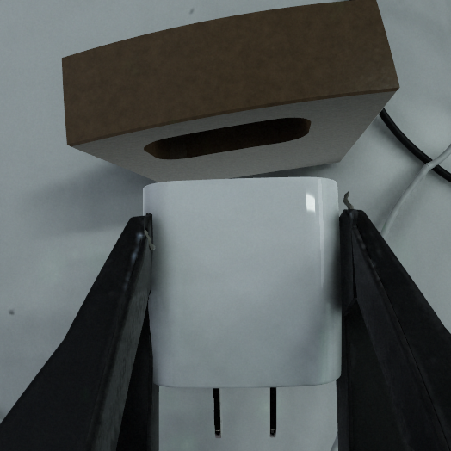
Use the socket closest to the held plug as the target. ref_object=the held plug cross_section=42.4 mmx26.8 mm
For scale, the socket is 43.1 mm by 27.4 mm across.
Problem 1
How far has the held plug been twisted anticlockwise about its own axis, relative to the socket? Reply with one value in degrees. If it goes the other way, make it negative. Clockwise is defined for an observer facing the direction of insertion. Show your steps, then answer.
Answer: Across its leading end, its midline runs from [149, 192] to [332, 187]
Matched to the socket, that would run from [151, 193] to [333, 186]
So it's rolled about 4° clockwise
Final answer: -4
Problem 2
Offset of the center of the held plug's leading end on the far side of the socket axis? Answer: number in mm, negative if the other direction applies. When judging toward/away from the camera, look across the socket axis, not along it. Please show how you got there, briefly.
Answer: Leading end at [240, 189], socket at [228, 140]
Gap along the axis ≈ 14.9 mm
Pushed straight in, it lands at [230, 126]
Its miss has a component of 13.1 px nearer to the camera
Scale that way ≈ 0.97 px/mm
Offset = 13.1 / 0.97 = 13.5 mm
Final answer: -13.5
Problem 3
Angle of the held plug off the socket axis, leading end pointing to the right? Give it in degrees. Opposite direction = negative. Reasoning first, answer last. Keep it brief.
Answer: Leading end at [240, 189]
50 mm back along its center line: [245, 404]
If it were straight, that would be at [269, 399]
The difference has a component of 24.8 px to the left
At about 4.24 px/mm, that's 24.8 / 4.24 = 5.8 mm
Its tail end leans asin(5.8 / 50) = 7° that way, so its leading end points to the right
Final answer: 7
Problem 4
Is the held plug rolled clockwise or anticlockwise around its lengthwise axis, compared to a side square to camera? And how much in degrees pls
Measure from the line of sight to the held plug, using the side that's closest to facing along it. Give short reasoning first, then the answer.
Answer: Across its leading end, its midline runs from [149, 192] to [332, 187]
Square to the camera, that would run from [148, 192] to [332, 187]
So it's rolled about 1° anticlockwise
Final answer: Anticlockwise, 1°
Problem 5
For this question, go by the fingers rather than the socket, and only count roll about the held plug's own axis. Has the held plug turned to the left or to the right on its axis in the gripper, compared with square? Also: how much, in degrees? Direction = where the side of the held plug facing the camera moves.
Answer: Left, 4°
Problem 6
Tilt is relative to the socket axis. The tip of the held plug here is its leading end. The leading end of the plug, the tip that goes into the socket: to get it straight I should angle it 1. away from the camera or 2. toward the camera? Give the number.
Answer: 2
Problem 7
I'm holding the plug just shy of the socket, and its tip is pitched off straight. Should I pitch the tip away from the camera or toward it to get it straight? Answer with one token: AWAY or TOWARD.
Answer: TOWARD
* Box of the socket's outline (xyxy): [143, 117, 310, 159]
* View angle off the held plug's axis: 80°
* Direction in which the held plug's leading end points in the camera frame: [-0.02, -1.00, 0.04]
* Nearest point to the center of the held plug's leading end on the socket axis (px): [237, 195]
